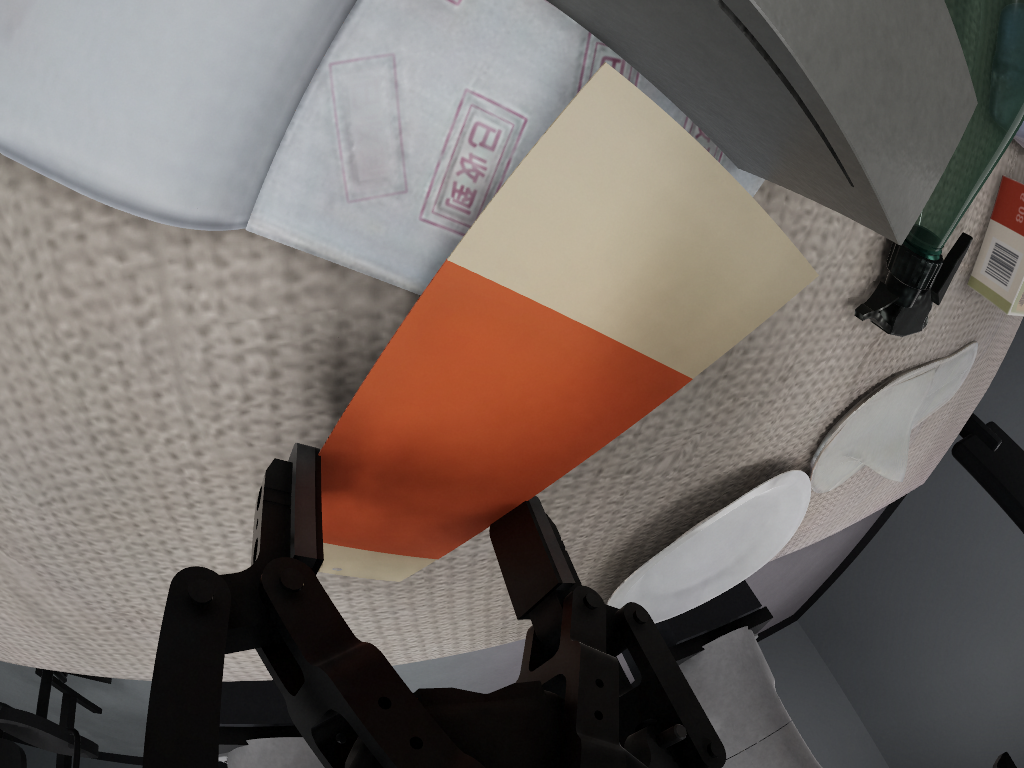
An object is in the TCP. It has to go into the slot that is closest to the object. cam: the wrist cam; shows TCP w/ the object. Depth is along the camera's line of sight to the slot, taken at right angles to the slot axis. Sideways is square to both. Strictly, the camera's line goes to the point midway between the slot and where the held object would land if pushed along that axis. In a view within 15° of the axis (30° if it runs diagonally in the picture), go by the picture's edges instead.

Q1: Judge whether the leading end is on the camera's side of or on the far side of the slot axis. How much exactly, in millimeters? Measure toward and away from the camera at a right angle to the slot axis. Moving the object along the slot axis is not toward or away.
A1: camera's side, 6.0 mm
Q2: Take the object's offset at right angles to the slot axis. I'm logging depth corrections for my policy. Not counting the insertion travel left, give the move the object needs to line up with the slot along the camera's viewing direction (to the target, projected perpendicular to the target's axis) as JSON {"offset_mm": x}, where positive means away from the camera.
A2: {"offset_mm": 6.0}
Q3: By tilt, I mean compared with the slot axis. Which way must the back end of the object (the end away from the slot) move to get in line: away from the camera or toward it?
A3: Toward it
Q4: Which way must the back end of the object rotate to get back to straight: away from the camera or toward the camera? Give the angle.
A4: Toward the camera, 13°
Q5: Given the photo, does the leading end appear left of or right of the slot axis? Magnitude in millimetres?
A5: right, 3.7 mm
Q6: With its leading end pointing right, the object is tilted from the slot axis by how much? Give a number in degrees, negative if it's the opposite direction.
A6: 11
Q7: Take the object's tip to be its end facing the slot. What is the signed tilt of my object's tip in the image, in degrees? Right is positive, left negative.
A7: 11°
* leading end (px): x=745, y=189
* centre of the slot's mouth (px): x=788, y=86
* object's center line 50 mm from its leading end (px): x=563, y=361
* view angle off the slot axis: 64°
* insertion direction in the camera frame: [0.52, -0.76, -0.38]
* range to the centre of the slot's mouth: 10.1 cm
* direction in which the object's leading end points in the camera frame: [0.58, -0.57, -0.59]
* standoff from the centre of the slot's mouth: 24.6 mm
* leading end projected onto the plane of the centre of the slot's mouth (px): x=812, y=86
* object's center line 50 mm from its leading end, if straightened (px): x=584, y=411
